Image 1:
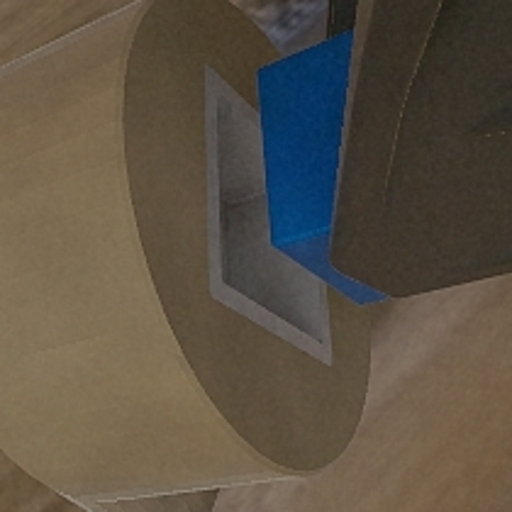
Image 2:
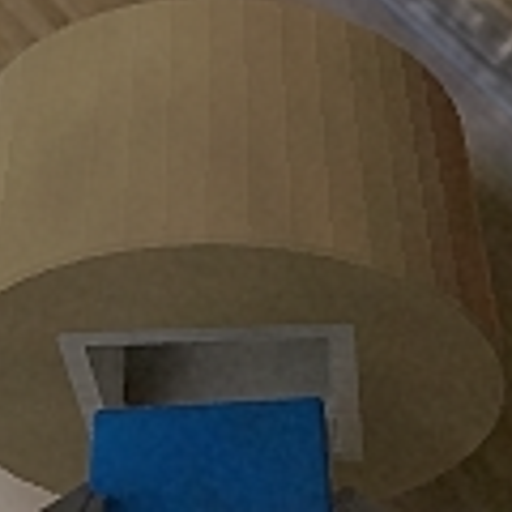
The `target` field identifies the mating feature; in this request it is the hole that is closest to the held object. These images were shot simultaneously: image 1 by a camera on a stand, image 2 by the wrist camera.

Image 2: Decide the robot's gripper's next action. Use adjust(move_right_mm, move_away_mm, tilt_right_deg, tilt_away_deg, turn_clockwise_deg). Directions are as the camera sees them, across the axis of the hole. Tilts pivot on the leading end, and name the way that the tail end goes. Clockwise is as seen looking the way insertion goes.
adjust(-0.3, 3.6, -1, 0, 2)
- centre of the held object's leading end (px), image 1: (308, 192)
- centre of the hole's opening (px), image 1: (271, 221)
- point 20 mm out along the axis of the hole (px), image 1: (409, 180)
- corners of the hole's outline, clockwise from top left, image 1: (216, 89), (309, 176), (323, 344), (221, 281)
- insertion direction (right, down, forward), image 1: [-0.83, 0.25, 0.50]
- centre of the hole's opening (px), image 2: (217, 401)
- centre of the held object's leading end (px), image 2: (220, 454)
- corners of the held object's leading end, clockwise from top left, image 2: (91, 407), (322, 393), (339, 498), (129, 509)
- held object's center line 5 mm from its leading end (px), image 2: (221, 504)
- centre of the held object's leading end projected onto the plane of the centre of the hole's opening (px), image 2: (220, 386)
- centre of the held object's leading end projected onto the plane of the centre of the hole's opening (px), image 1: (259, 207)
